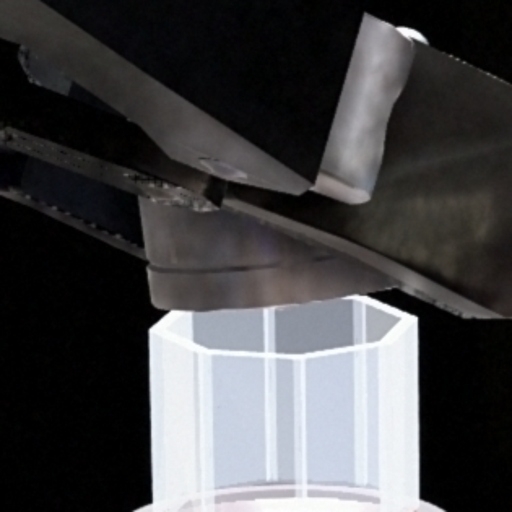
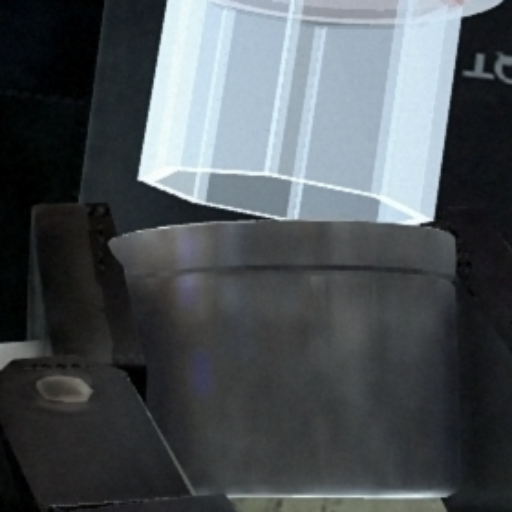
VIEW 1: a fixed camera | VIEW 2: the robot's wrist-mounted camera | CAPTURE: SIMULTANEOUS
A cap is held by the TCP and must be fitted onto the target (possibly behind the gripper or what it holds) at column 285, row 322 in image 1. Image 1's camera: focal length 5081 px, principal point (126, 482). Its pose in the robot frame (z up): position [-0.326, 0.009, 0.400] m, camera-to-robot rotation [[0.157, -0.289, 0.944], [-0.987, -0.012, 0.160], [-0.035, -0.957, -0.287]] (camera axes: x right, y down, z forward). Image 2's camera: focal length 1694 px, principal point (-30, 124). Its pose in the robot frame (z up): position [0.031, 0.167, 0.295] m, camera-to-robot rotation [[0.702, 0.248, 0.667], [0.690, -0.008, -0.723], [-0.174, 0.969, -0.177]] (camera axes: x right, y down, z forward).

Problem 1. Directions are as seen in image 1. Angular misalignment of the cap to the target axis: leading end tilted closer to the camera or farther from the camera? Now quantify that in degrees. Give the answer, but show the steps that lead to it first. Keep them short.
If it were straight, the cap would be seen about 75° from end-on
It's seen about 82° from end-on
Its rear end leans 82 - 75 = 7° farther from the camera, so its leading end points closer to the camera
So: closer, 7 deg

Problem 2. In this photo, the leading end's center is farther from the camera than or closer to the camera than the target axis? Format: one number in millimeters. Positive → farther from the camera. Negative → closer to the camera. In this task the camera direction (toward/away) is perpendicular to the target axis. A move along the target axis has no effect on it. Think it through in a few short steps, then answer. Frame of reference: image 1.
Image 1: leading end at (311, 285), target at (285, 322)
Image 2: leading end at (276, 239), target at (280, 200)
Let g be the gap along the axis, d the offset away from image 1's camera, and s the offset to the right in image 1
s ≈ 2.7 mm
In image 1 it looks 3.7 mm out along the axis: 0.97 g + 0.26 d = 3.7
In image 2 it looks 0.1 mm across the axis (right is positive): 0.7 d - 0.72 s = 0.1
Solving: g = 3.0 mm, d = 2.9 mm
So: 2.9

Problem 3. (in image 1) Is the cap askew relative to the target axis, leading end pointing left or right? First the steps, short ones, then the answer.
Leading end at (311, 285)
10 mm back along its center line: (295, 186)
If it were straight, that would be at (309, 186)
The difference has a component of 13.7 px left
At about 10.12 px/mm, that's 13.7 / 10.12 = 1.4 mm
Its rear end leans asin(1.4 / 10) = 8° that way, so its leading end points right
So: right

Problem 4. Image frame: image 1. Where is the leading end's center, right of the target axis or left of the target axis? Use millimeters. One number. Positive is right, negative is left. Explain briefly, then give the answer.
Leading end at (311, 285), target at (285, 322)
Gap along the axis ≈ 3.0 mm
Pushed straight on, it lands at (312, 314)
Its miss has a component of 27.4 px right
Scale that way ≈ 10.09 px/mm
Offset = 27.4 / 10.09 = 2.7 mm
So: 2.7
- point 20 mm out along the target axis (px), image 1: (280, 125)
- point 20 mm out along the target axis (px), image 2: (248, 421)
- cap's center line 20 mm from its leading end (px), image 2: (285, 459)
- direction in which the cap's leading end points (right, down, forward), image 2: [0.00, -0.98, 0.22]
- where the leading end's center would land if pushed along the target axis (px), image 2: (280, 208)
